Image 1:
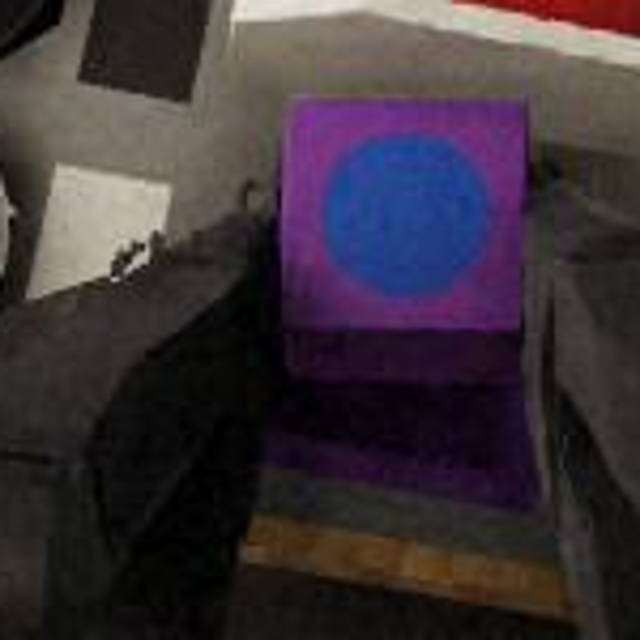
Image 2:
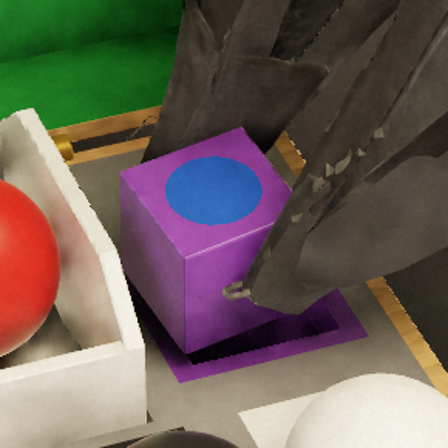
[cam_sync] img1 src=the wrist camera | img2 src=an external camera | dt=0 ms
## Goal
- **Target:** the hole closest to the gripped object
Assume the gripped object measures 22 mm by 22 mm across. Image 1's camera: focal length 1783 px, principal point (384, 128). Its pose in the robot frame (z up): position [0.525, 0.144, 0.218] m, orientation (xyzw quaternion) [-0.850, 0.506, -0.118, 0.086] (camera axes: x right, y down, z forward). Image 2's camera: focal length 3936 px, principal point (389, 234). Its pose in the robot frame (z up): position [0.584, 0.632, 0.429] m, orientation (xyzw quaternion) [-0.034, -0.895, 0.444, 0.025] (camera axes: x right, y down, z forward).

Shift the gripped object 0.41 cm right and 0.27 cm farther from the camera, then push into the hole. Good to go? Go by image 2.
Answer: Not yet. Swing the gripped object's back end 8° farther from the camera, pivoting on its bottom. Roll it 9° clockwise, as seen from its back end. Then make that move, and slide it straight in.
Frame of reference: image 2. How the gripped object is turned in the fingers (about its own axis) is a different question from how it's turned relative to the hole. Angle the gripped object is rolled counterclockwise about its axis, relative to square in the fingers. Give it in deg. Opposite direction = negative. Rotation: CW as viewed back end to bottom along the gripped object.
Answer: -2
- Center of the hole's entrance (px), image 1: (403, 330)
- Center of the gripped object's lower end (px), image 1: (406, 273)
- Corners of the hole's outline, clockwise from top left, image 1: (305, 187), (543, 238), (503, 476), (255, 425)
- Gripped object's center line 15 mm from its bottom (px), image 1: (405, 233)
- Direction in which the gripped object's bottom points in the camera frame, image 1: [0.02, 0.33, 0.94]
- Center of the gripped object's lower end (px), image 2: (213, 288)
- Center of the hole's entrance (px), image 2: (239, 301)
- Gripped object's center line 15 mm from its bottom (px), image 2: (213, 222)
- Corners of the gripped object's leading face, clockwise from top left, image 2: (119, 268), (240, 221), (307, 308), (185, 357)
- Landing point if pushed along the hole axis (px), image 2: (213, 312)
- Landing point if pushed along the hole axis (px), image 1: (400, 282)
